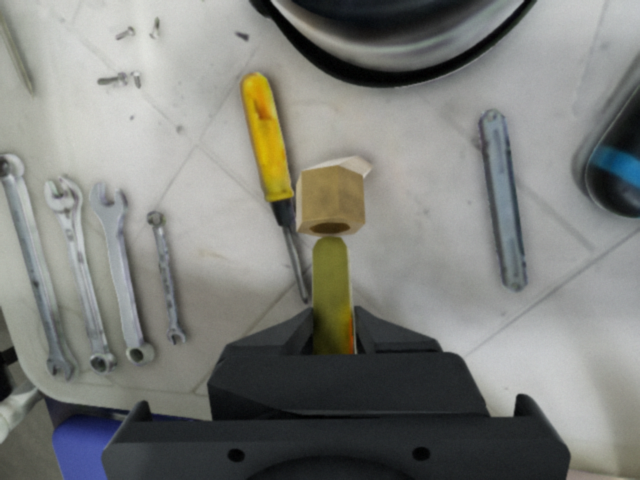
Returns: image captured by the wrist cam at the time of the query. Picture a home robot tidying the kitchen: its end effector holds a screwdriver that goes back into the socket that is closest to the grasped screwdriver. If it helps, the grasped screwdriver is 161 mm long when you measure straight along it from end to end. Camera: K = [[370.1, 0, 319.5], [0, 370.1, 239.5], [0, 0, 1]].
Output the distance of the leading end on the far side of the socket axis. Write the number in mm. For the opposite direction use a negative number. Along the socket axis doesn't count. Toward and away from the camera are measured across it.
2.5
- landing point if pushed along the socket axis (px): (329, 229)
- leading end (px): (330, 239)
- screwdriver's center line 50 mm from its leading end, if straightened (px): (333, 337)
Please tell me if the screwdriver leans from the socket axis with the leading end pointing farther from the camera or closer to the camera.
farther
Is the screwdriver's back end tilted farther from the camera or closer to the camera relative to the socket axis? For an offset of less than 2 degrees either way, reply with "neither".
closer
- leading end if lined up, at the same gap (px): (330, 237)
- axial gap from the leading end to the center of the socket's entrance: 5.1 mm
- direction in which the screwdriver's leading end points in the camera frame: [-0.02, -0.94, 0.33]
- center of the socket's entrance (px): (329, 228)
